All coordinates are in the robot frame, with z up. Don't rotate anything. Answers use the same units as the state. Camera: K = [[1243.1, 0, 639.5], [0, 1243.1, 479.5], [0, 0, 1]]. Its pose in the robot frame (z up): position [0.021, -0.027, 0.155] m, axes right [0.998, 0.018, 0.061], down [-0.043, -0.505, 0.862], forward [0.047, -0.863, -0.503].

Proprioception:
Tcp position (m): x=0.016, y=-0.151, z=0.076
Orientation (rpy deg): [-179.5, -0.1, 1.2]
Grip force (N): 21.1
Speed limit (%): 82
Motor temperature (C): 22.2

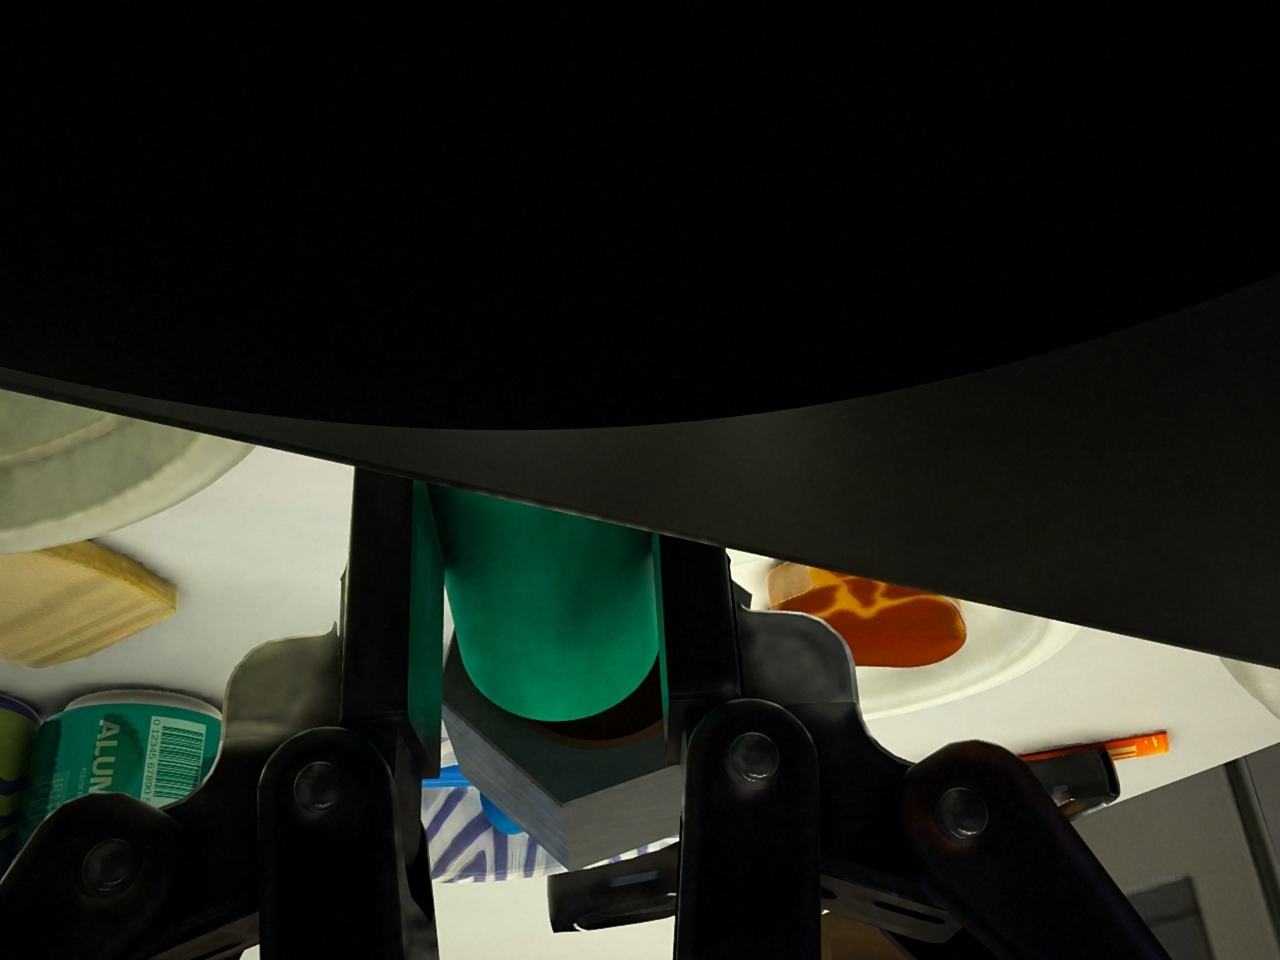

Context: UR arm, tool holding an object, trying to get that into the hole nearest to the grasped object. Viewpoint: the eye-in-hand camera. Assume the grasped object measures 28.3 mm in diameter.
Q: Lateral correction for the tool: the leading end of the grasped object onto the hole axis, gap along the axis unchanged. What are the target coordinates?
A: x=0.021, y=-0.151, z=0.072

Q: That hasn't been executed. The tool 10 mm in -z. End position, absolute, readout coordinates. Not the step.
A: x=0.016, y=-0.151, z=0.066

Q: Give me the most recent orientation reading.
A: [-179.5, -0.1, 1.2]
